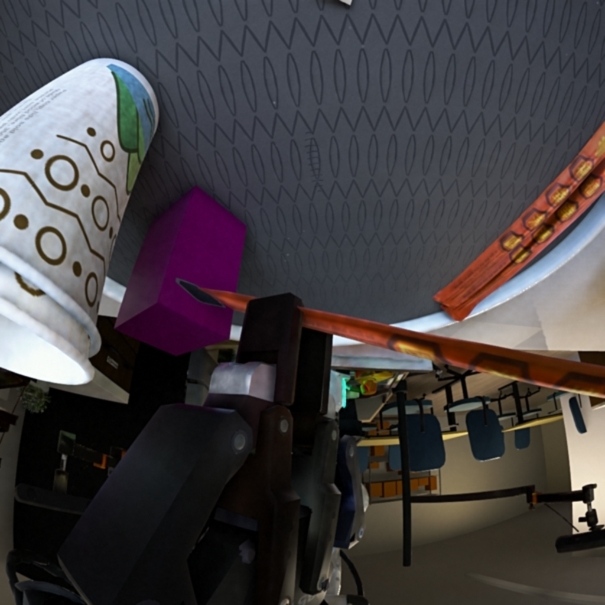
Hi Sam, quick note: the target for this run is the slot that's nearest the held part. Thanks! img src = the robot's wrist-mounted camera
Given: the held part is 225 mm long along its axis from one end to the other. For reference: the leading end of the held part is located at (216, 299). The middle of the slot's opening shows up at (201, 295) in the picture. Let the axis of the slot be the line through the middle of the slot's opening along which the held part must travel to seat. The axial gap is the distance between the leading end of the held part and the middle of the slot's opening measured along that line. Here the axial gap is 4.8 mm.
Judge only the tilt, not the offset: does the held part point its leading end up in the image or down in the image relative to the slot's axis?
up

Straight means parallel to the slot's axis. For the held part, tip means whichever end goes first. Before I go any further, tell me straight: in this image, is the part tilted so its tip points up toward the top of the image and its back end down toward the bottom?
Yes

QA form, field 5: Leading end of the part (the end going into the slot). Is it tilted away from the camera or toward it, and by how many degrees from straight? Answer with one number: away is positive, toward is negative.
14°

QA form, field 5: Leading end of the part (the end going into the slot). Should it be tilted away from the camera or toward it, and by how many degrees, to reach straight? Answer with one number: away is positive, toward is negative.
-14°

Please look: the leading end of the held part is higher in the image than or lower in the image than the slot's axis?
lower

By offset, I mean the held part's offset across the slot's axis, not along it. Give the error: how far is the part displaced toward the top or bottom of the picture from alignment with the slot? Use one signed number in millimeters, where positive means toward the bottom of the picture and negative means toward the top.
+4.6 mm

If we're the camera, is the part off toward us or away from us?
away from us

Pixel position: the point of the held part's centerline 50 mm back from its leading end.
(294, 317)

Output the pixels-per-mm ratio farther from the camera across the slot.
1.5

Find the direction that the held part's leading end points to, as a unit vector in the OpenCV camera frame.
[-0.79, -0.15, 0.60]

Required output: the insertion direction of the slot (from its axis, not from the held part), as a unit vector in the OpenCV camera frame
[-0.81, 0.28, 0.51]

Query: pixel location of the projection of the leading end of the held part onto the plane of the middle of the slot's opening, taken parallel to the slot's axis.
(209, 301)

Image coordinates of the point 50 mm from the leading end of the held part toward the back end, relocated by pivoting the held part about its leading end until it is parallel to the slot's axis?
(297, 262)

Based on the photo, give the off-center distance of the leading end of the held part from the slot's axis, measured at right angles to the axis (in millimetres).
5.7 mm
